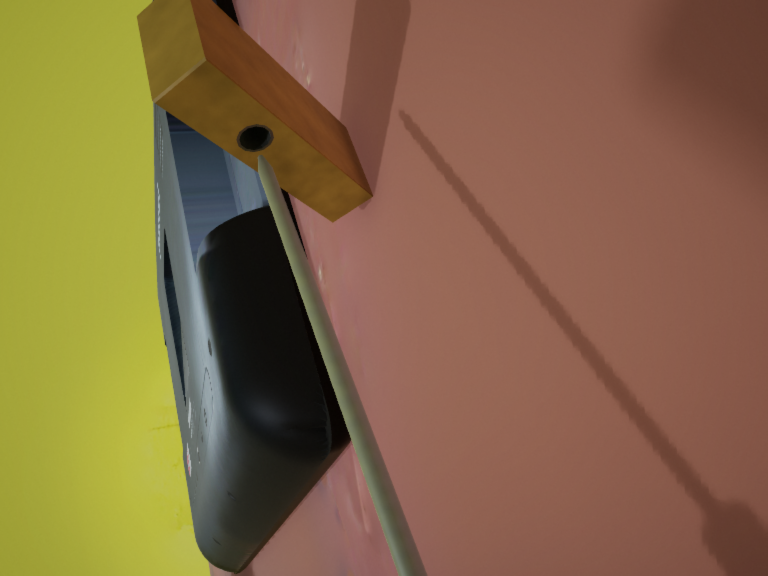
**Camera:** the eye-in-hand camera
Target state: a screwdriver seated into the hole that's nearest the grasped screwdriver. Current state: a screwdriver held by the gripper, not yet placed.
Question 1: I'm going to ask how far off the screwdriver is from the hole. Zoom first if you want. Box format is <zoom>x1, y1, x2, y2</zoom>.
<zoom>160, 90, 340, 270</zoom>
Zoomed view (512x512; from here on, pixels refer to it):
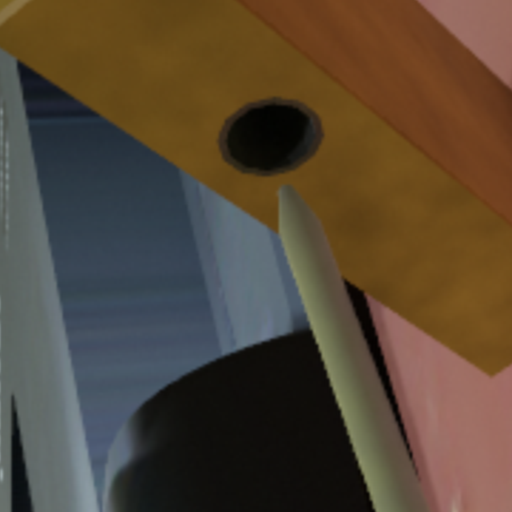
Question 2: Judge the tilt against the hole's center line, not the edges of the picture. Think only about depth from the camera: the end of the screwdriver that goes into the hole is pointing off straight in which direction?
Away from the camera
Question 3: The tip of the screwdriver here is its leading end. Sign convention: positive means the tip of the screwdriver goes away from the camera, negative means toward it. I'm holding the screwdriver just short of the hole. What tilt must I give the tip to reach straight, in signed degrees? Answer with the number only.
-13
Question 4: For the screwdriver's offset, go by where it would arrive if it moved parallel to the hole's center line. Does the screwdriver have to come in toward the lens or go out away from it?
out
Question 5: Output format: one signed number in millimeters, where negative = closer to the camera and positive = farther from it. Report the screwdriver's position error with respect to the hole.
-2
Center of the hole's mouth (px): (271, 137)
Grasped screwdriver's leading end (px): (286, 190)
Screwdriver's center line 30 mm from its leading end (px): (354, 378)
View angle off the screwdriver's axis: 34°
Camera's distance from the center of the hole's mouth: 18.0 cm
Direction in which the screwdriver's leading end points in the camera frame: [-0.33, -0.69, 0.64]
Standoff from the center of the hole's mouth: 9 mm
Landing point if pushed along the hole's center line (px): (267, 125)
